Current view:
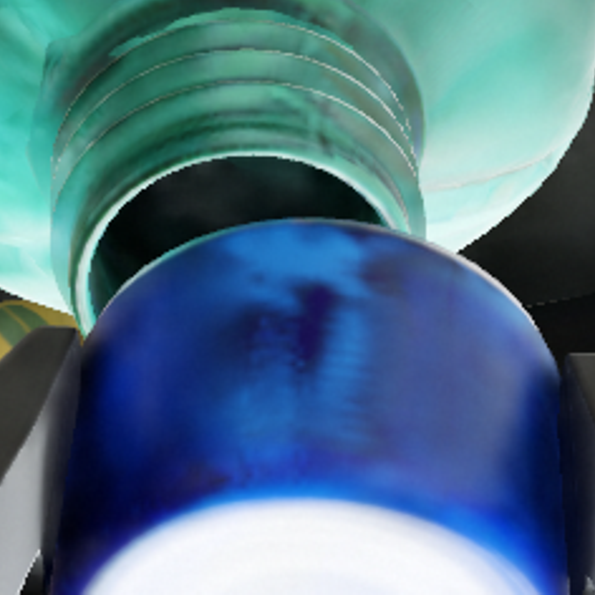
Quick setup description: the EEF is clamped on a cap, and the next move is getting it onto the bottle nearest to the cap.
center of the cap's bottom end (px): [317, 397]
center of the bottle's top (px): [244, 286]
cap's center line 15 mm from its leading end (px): [310, 581]
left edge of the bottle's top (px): [69, 308]
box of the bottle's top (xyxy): [67, 142, 416, 417]
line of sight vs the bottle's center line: 41°
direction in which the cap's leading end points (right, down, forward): [0.04, -0.50, 0.87]

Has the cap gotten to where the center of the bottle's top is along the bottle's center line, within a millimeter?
no
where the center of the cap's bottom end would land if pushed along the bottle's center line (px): [301, 284]

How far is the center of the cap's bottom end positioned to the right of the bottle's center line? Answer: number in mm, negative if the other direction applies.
+4.5

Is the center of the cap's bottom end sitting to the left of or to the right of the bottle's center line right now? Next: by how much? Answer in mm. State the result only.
right, 4.5 mm

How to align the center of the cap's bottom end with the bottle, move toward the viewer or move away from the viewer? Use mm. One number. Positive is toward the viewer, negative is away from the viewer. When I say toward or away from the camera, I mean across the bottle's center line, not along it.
+0.6

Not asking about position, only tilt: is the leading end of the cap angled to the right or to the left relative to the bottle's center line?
right

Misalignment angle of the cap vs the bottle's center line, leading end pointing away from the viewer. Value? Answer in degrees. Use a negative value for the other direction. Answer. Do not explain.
-3

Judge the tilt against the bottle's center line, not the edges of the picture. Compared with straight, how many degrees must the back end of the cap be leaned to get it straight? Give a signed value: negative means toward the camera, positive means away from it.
-3°
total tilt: 8°
